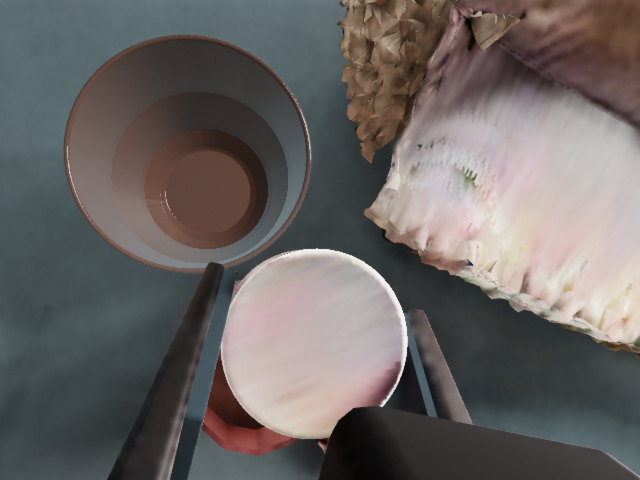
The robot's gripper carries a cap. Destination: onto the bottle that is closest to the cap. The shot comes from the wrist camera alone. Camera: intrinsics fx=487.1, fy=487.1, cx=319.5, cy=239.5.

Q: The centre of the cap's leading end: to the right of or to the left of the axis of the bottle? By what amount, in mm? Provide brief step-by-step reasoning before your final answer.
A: Leading end at [305, 330], bottle at [258, 386]
Gap along the axis ≈ 6.3 mm
Pushed straight on, it lands at [302, 327]
Its miss has a component of 43.5 px to the right
Scale that way ≈ 3.81 px/mm
Offset = 43.5 / 3.81 = 11.4 mm
=> right, 11.4 mm

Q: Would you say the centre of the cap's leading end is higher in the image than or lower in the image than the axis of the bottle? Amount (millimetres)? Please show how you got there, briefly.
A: Leading end at [305, 330], bottle at [258, 386]
Gap along the axis ≈ 6.3 mm
Pushed straight on, it lands at [302, 327]
Its miss has a component of 58.0 px toward the top of the picture
Scale that way ≈ 3.84 px/mm
Offset = 58.0 / 3.84 = 15.1 mm
=> higher, 15.1 mm

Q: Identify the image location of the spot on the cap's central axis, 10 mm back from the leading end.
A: [311, 337]

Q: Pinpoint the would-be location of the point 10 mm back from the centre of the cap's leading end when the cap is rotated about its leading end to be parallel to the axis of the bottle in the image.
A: [311, 336]
